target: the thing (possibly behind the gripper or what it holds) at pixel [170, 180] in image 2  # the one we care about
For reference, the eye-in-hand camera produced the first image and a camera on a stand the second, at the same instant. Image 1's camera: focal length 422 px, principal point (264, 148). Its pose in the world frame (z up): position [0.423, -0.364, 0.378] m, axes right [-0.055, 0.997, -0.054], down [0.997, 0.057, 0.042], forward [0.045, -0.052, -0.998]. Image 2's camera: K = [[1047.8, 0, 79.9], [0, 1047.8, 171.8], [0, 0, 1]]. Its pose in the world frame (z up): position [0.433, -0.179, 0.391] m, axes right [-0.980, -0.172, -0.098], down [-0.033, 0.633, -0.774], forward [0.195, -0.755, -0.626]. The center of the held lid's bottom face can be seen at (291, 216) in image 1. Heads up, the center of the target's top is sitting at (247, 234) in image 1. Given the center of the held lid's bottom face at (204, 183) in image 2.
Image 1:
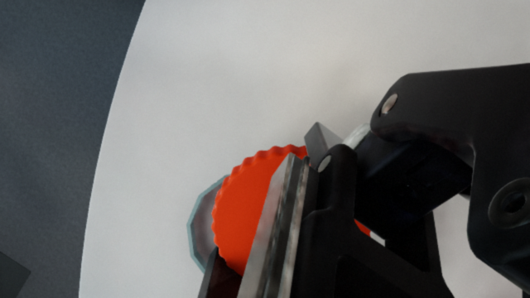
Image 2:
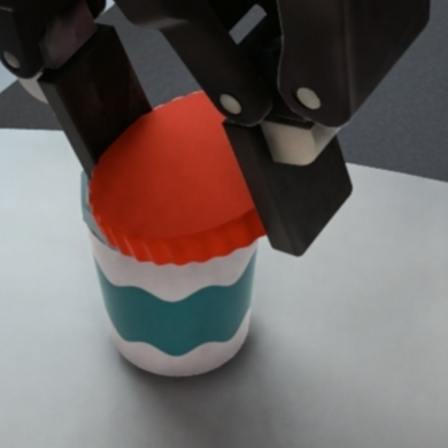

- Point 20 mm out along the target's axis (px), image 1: (241, 249)
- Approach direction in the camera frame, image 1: [0.05, -0.04, 1.00]
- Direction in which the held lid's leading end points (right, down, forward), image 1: [0.03, -0.33, 0.94]
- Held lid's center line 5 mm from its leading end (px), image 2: (197, 167)
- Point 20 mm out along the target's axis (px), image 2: (166, 115)
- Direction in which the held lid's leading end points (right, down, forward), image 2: [0.38, 0.73, 0.57]
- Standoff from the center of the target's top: 12 mm
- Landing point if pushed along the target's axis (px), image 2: (206, 223)
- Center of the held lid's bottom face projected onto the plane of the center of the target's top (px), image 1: (290, 209)
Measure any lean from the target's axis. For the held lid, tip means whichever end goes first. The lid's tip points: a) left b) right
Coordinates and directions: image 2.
b
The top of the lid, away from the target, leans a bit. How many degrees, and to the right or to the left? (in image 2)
17° to the left
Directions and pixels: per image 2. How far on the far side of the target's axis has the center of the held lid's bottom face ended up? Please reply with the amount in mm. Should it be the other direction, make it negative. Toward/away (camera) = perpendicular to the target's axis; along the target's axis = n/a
-16
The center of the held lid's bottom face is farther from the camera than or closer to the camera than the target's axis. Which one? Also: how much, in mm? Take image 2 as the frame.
16 mm closer
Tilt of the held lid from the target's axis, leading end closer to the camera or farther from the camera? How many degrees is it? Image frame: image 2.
0°
